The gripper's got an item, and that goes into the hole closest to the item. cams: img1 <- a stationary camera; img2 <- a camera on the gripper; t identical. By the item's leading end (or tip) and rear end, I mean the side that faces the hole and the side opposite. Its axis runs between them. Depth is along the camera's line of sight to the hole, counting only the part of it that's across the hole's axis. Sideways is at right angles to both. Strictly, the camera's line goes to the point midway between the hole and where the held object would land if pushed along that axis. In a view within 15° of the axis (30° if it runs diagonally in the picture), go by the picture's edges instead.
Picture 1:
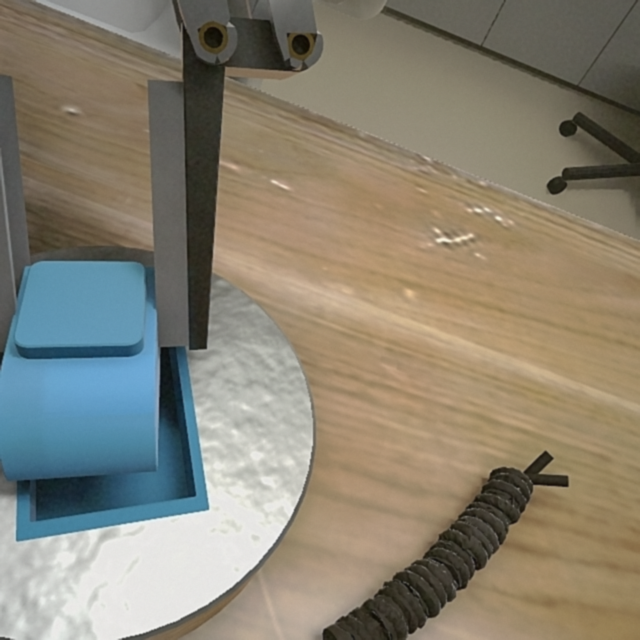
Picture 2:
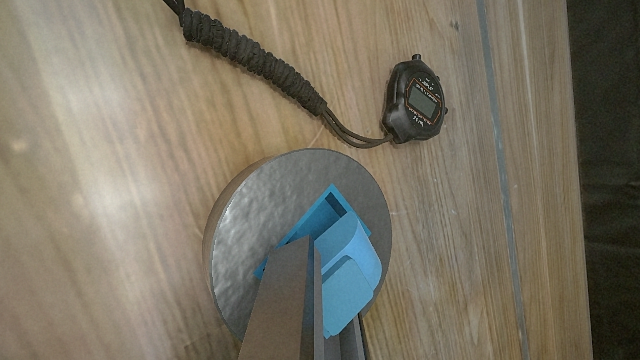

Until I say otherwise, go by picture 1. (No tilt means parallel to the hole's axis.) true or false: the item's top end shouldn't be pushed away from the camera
true
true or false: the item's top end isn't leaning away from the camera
false
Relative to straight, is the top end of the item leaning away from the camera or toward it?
It leans 8 degrees away from the camera.
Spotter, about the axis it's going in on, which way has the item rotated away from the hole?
Clockwise
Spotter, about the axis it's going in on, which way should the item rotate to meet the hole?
Counterclockwise
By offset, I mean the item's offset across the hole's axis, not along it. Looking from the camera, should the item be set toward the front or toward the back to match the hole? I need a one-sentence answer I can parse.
It should be set toward the front.
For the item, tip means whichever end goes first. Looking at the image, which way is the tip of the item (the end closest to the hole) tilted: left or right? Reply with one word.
right
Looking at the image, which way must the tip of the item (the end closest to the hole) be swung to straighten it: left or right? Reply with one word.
left
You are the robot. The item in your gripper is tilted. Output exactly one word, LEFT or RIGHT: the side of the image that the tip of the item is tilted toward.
RIGHT
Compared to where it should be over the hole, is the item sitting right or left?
left
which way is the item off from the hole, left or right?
left
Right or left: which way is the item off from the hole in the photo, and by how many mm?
Left, 3.8 mm
